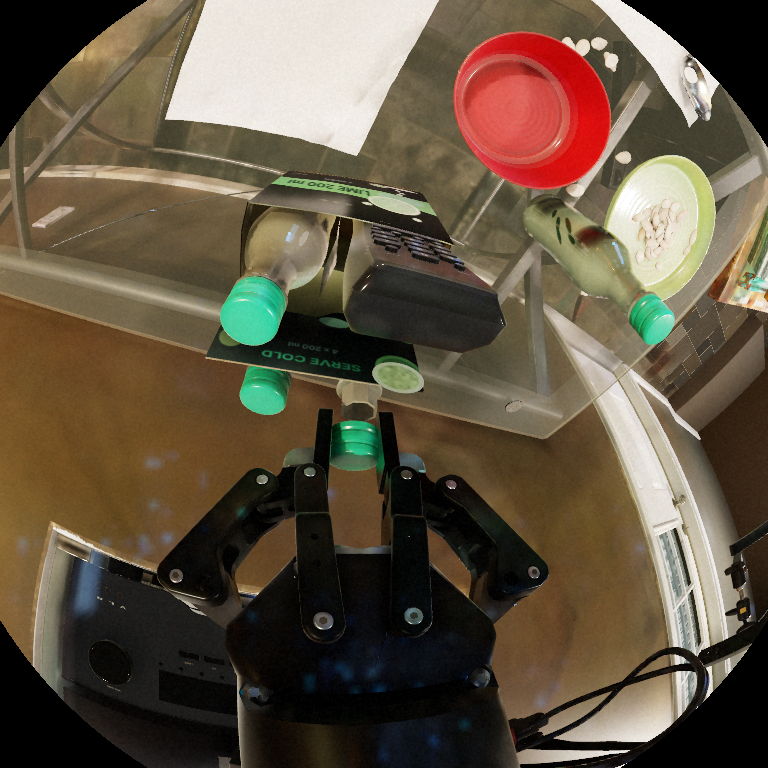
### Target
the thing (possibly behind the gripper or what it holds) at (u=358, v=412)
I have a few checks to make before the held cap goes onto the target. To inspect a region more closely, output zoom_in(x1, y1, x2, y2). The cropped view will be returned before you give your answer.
zoom_in(300, 380, 420, 500)
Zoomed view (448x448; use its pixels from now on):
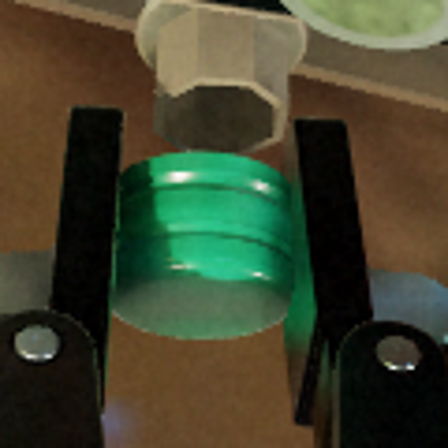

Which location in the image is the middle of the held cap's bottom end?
(201, 195)

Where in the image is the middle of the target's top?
(220, 119)

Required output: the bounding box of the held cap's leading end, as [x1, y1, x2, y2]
[108, 149, 295, 236]

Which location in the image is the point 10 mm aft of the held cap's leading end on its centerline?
(201, 263)

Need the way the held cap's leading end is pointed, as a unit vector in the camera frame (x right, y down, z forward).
[-0.04, -0.80, 0.59]

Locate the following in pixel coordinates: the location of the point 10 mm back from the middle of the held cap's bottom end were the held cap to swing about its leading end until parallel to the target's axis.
(200, 260)

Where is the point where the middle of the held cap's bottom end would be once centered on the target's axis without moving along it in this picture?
(219, 200)

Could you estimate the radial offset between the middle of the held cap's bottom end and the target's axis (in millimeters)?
2.6 mm
